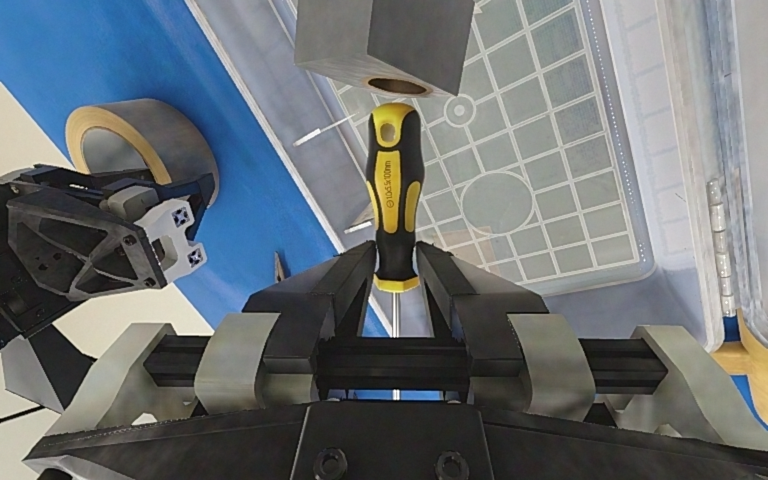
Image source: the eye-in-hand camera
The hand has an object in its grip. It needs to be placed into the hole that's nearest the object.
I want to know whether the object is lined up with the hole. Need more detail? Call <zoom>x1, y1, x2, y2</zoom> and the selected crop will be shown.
<zoom>210, 0, 530, 320</zoom>
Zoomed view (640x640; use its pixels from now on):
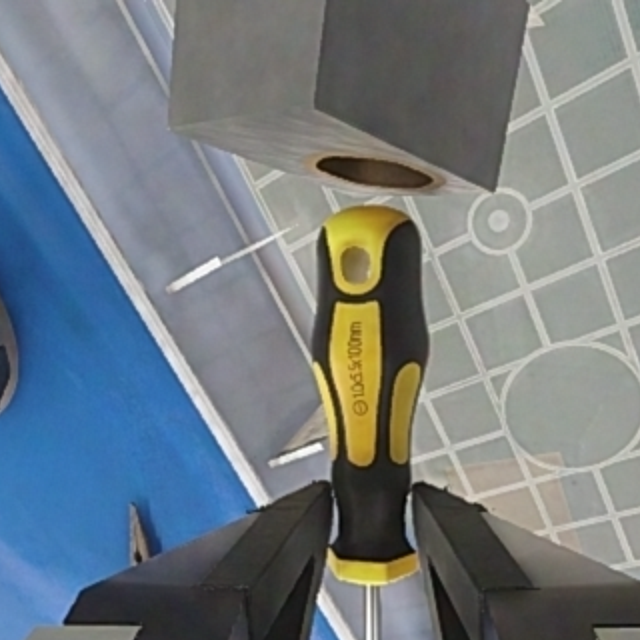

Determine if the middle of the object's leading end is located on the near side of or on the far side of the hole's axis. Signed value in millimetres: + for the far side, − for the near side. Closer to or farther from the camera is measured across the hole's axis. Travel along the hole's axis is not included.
-0.3
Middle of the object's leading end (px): x=369, y=206

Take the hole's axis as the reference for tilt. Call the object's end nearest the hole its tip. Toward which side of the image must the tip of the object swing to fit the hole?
Right
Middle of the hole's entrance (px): x=373, y=173
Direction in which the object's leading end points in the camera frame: [-0.01, -0.98, -0.21]

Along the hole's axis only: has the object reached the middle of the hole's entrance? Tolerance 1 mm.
No
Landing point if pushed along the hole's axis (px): x=373, y=173
